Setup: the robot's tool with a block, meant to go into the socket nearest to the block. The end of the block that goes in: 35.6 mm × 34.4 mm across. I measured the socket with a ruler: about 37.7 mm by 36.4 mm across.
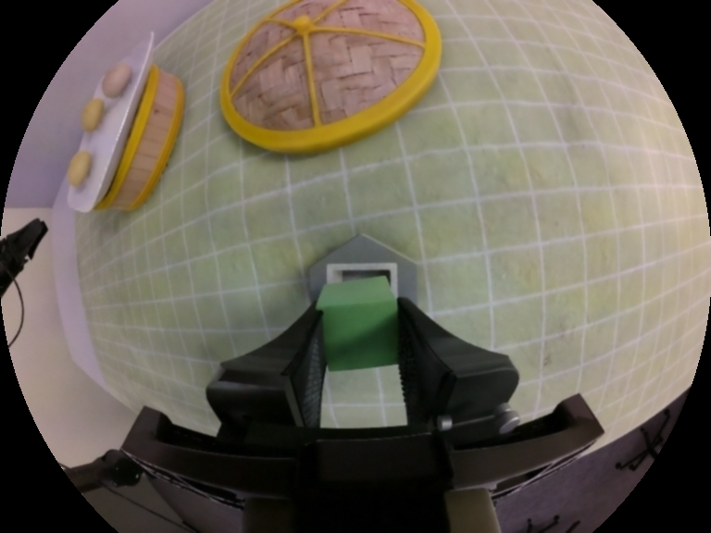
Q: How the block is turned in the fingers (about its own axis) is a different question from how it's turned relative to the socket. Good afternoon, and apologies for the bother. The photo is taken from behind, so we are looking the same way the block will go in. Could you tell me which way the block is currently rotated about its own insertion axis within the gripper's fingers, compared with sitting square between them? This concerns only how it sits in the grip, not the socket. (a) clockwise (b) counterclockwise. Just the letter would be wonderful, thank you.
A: b

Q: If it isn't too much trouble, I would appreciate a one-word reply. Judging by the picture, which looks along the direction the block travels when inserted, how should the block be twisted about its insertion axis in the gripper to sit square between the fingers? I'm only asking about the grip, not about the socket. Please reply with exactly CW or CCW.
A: CW

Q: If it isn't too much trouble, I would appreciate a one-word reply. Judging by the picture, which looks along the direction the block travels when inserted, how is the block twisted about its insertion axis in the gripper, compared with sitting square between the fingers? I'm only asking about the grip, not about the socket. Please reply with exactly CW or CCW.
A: CCW

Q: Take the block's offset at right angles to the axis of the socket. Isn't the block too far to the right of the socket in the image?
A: Yes

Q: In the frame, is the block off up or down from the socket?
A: down

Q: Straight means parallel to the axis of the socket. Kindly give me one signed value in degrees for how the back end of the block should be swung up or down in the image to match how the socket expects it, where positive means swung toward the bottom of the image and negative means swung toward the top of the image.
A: -7°

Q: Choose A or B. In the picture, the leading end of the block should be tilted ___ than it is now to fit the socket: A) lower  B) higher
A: A

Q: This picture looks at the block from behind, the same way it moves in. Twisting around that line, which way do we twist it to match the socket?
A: Clockwise.

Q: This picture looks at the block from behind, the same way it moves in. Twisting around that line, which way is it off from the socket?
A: Counterclockwise.

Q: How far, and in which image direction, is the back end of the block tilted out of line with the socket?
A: 14° to the right
